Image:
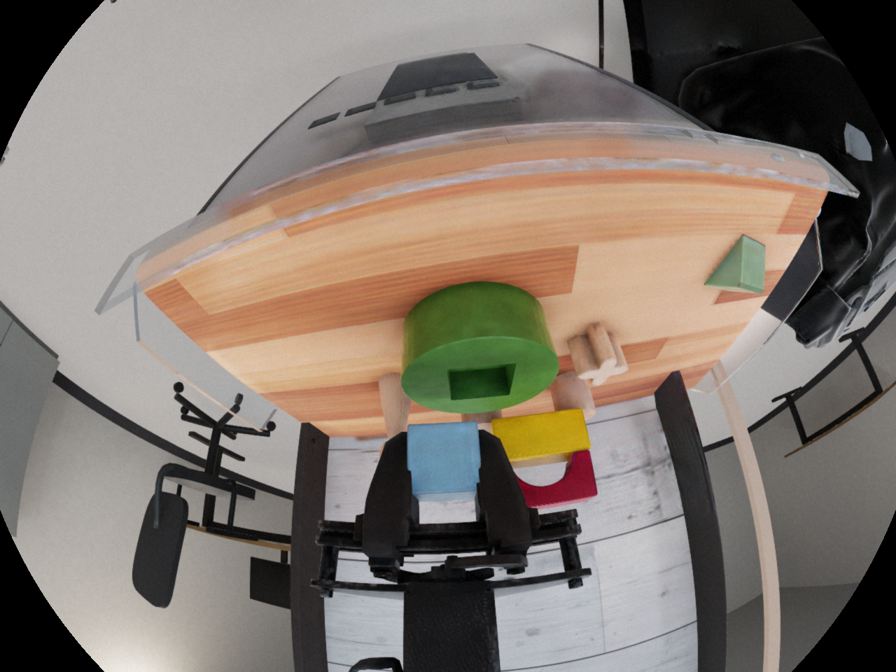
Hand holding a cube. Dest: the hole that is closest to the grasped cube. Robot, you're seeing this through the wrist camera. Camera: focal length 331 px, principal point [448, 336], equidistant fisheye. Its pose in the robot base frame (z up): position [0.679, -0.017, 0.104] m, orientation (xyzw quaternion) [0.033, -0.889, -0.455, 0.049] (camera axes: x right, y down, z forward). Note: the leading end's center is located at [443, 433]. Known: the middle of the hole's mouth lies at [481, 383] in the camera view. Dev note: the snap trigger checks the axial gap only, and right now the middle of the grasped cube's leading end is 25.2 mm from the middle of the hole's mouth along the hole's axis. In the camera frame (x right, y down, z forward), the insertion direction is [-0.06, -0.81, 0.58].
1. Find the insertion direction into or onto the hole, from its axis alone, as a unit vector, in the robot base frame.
[0.00, 0.00, -1.00]
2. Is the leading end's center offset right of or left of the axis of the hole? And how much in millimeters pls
19 mm left
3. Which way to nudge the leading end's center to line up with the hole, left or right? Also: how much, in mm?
19 mm right
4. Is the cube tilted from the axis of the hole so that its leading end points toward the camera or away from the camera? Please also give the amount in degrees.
0°
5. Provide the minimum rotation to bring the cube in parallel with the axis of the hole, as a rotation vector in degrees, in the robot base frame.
[0, -1, 0]
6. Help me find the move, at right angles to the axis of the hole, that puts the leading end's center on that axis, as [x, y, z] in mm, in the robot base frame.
[-19.6, -0.4, 0.0]
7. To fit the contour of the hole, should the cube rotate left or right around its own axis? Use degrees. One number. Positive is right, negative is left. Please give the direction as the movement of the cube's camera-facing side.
-2
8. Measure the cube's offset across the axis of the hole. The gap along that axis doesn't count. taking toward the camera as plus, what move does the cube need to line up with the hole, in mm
-3 mm
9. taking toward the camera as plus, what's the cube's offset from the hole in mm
+3 mm
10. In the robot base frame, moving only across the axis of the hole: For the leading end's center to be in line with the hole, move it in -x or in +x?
-x
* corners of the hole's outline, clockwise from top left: [446, 369], [516, 363], [509, 395], [451, 400]
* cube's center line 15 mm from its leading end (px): [445, 466]
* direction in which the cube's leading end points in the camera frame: [-0.04, -0.81, 0.58]
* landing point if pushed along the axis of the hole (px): [441, 384]
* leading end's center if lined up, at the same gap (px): [486, 432]
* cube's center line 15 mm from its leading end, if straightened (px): [445, 466]
